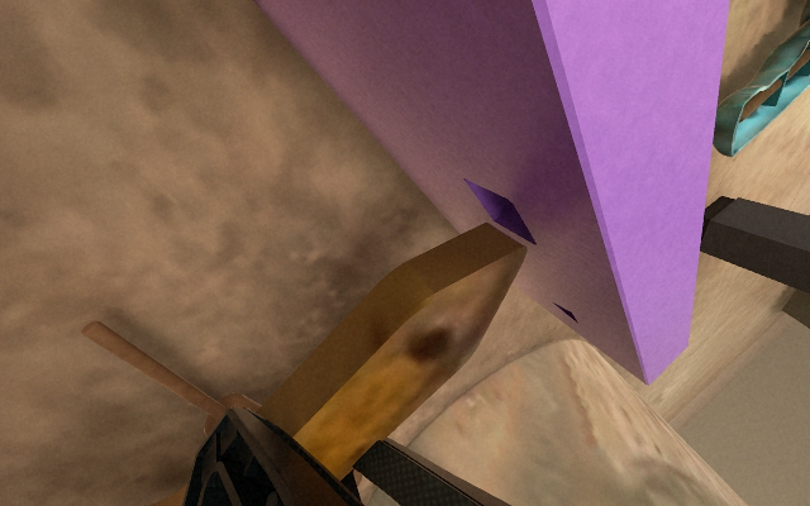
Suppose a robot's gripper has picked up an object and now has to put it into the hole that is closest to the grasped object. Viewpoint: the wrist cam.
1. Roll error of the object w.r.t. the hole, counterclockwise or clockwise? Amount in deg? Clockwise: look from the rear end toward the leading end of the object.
counterclockwise, 1 deg

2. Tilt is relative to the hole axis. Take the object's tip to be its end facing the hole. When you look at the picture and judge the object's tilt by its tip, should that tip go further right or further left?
The tip should go further left.

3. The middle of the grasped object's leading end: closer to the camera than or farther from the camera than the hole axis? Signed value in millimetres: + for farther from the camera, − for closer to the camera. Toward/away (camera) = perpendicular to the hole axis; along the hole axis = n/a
1.5

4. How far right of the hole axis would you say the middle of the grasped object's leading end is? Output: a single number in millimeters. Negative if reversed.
4.8

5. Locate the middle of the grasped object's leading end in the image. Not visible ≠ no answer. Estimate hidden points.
(508, 235)

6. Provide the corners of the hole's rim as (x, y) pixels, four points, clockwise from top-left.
(462, 177), (511, 200), (538, 247), (493, 221)

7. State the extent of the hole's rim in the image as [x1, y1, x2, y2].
[462, 177, 538, 247]

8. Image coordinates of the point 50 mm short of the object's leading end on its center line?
(366, 380)

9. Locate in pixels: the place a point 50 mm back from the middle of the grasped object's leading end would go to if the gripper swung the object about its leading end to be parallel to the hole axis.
(368, 386)

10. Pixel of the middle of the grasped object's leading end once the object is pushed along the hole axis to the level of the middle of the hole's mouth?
(515, 227)

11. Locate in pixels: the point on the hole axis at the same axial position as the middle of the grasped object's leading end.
(493, 220)
